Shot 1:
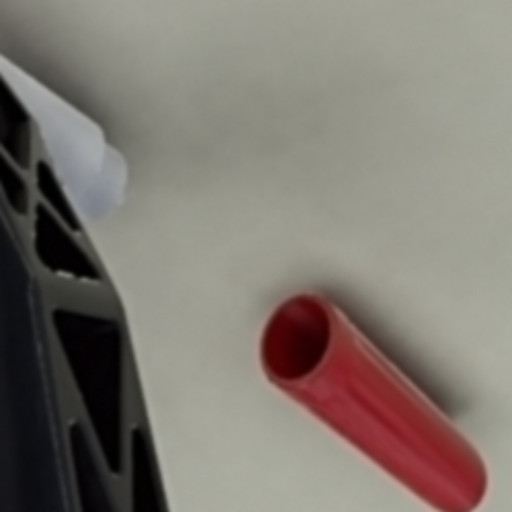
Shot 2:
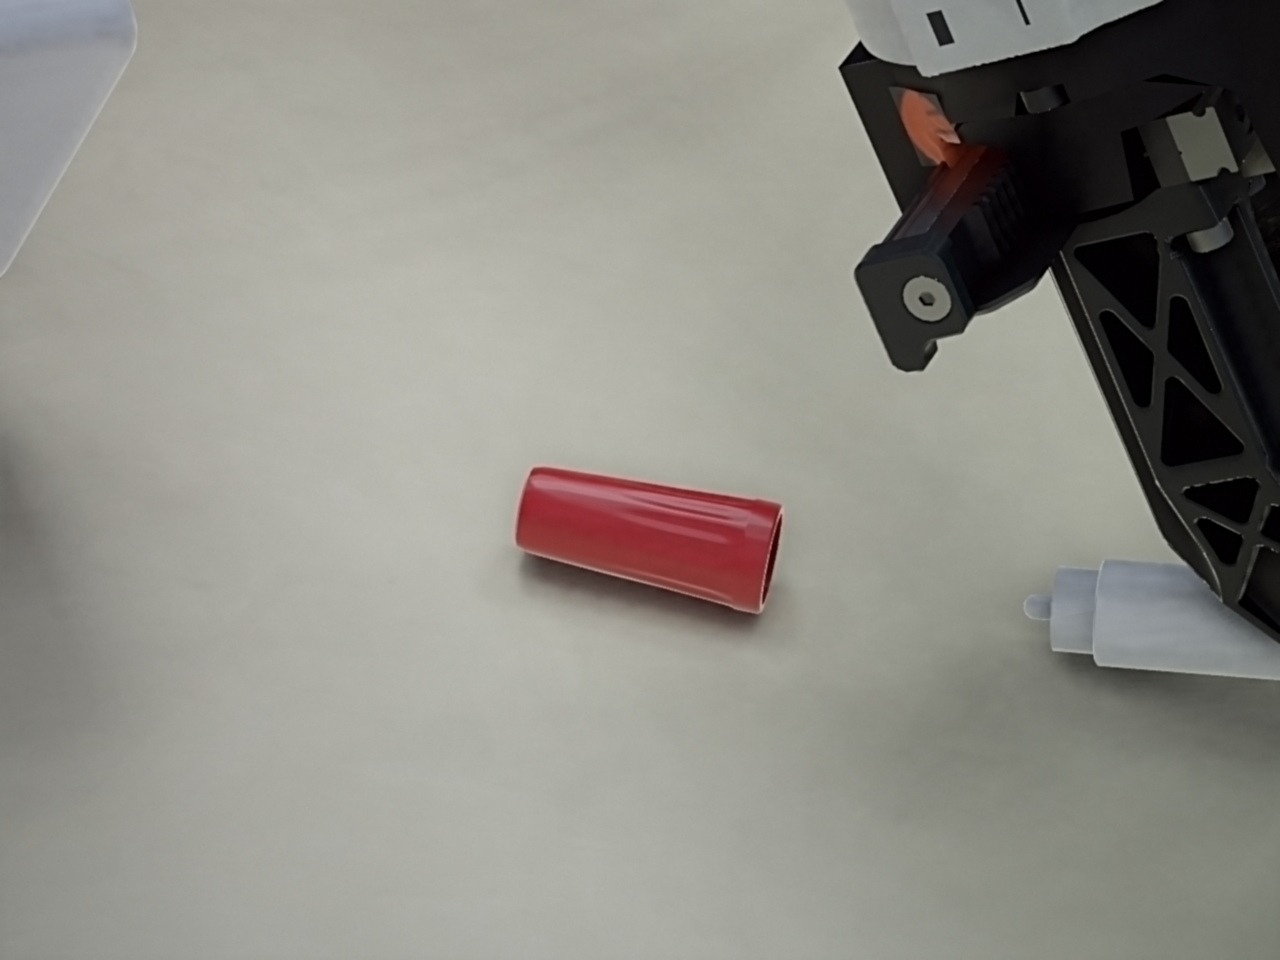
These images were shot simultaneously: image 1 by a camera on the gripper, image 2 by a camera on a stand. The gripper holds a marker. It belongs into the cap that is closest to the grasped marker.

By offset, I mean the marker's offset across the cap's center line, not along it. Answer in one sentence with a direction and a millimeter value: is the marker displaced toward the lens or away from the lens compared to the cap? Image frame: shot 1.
It is displaced 2.9 mm away from the lens.
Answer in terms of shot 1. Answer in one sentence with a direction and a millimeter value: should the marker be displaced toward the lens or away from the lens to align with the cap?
It should be displaced 2.9 mm toward the lens.
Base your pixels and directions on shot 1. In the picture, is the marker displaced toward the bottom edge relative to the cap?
Yes
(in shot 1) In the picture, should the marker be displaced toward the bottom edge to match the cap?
No
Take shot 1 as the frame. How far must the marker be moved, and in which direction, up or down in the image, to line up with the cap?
1.7 mm up
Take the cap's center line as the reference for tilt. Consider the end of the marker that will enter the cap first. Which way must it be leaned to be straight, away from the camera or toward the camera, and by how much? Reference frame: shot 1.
Toward the camera, 8°
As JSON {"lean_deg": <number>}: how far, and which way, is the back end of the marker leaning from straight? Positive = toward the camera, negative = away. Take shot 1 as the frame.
{"lean_deg": 8}
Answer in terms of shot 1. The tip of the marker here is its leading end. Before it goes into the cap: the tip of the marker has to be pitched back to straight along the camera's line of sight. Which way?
Toward the lens
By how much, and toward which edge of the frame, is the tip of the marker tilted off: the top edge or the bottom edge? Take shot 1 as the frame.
5° toward the top edge
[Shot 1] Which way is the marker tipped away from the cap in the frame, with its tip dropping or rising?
rising
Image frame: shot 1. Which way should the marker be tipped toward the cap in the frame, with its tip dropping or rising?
dropping
